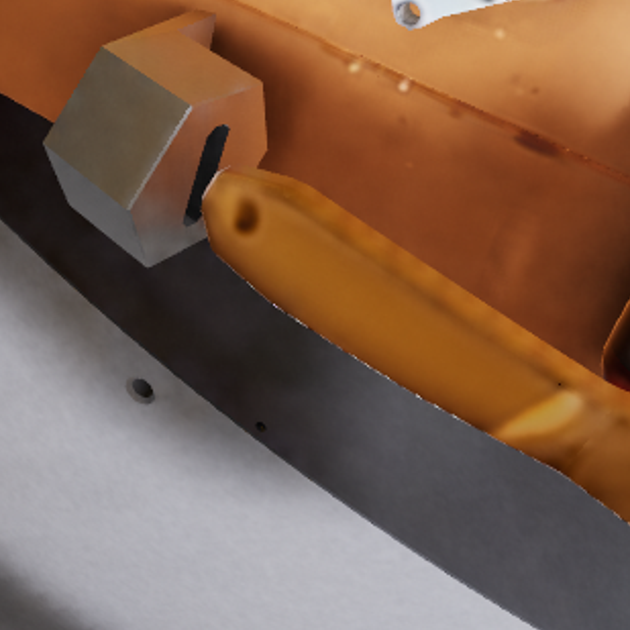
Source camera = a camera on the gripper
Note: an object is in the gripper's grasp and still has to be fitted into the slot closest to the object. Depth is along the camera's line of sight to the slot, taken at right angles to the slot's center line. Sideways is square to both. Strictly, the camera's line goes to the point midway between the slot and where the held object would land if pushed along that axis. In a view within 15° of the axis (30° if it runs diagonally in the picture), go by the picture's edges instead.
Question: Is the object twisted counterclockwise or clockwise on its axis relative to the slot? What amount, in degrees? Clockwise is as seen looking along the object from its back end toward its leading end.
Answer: 1° counterclockwise
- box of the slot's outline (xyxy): [183, 124, 228, 226]
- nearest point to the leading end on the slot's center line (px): x=234, y=197

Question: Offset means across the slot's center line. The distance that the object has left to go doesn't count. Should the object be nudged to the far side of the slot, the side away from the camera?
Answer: Yes
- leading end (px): x=208, y=189
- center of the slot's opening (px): x=205, y=177

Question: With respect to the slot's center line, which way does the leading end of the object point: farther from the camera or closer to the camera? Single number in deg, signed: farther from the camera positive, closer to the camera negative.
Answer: 0

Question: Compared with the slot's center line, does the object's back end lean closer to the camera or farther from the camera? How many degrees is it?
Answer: 0°
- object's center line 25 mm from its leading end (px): x=306, y=257
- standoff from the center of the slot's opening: 9 mm
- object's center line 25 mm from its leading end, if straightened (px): x=306, y=256
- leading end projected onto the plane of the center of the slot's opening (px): x=177, y=167
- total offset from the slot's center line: 13 mm
